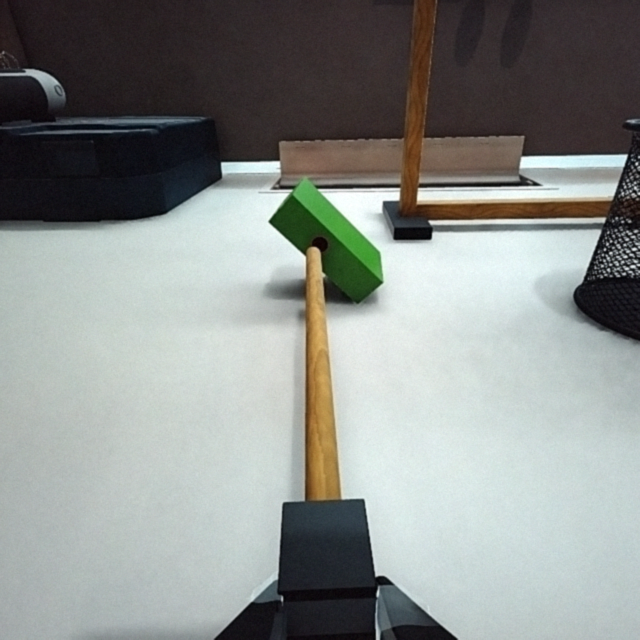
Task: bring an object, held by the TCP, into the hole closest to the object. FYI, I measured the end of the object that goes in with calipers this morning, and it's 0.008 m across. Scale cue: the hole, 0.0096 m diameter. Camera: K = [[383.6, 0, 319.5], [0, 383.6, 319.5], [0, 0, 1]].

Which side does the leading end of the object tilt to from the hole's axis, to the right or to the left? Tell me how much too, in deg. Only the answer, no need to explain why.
left, 7°

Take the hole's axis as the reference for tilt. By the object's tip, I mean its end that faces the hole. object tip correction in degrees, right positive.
7

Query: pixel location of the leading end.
(313, 252)

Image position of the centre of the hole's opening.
(319, 244)

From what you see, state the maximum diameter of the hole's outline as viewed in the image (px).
16 px

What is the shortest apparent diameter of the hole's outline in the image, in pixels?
16 px

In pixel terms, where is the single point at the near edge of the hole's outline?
(322, 237)

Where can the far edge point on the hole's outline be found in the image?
(317, 252)

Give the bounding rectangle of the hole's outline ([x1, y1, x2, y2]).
[311, 236, 328, 252]

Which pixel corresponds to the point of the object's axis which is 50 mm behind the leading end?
(314, 293)

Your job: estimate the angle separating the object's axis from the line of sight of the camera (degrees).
21°

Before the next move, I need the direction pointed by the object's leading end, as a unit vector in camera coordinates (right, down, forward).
[-0.03, -0.51, 0.86]

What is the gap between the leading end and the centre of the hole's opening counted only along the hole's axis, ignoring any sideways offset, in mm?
13.9 mm

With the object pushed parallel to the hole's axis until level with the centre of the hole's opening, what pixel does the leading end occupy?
(315, 244)

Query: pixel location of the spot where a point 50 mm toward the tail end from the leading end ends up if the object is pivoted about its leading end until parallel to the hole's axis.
(300, 293)

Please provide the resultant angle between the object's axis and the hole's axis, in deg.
7°
